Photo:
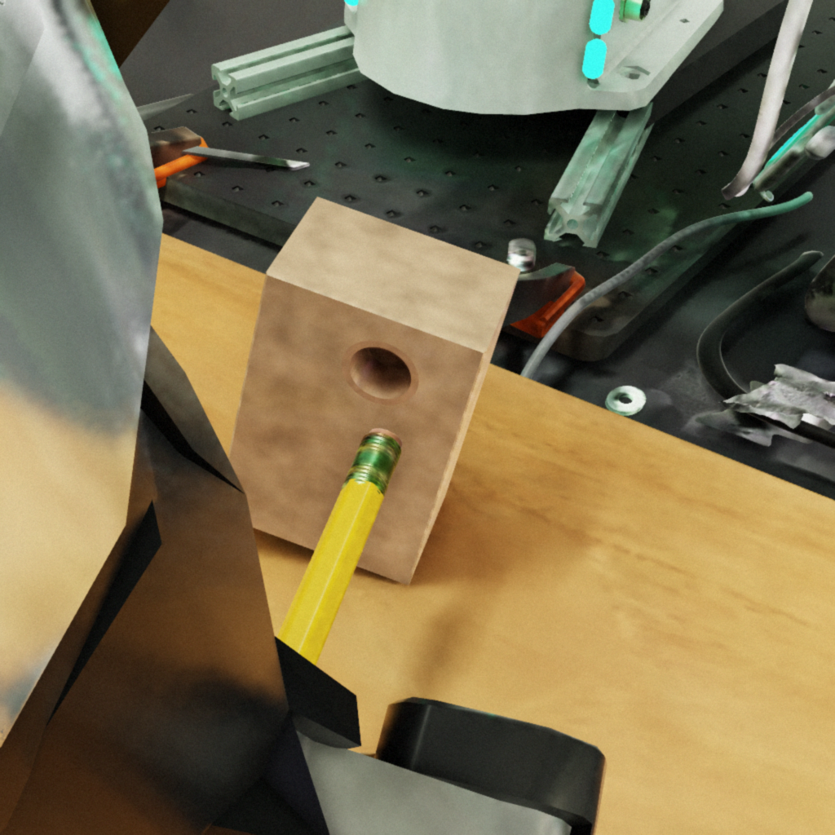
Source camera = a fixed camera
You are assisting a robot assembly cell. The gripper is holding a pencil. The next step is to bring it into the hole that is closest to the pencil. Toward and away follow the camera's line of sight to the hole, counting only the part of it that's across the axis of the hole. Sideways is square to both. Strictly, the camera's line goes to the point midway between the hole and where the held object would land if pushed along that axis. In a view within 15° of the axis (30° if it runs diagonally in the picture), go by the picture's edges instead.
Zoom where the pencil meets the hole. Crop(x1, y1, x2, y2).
crop(280, 260, 560, 540)
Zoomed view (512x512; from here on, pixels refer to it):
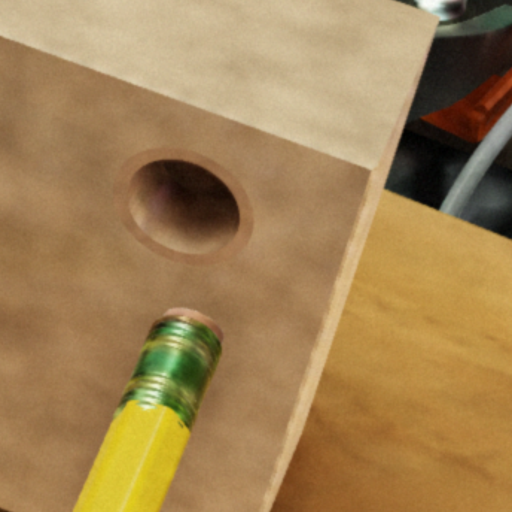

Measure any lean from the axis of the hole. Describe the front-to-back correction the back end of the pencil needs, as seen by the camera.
Leaning toward the camera

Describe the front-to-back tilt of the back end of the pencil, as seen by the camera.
Leaning away from the camera

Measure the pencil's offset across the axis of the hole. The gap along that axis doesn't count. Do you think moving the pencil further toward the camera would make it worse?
No

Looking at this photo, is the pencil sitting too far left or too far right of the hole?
It's sitting too far right.

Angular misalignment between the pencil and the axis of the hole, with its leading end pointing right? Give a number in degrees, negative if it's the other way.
-2

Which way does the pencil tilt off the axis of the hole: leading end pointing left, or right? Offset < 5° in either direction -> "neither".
neither
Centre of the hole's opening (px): [183, 207]
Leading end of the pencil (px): [196, 321]
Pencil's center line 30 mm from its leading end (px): [120, 500]
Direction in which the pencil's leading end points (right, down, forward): [0.26, -0.64, 0.73]
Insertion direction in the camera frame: [0.26, -0.57, 0.78]

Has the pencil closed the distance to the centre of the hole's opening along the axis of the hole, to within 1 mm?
No
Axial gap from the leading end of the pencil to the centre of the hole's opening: 11 mm
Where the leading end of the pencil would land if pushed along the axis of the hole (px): [221, 267]
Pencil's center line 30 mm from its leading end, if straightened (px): [118, 483]
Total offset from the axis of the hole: 9 mm
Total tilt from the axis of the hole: 5°
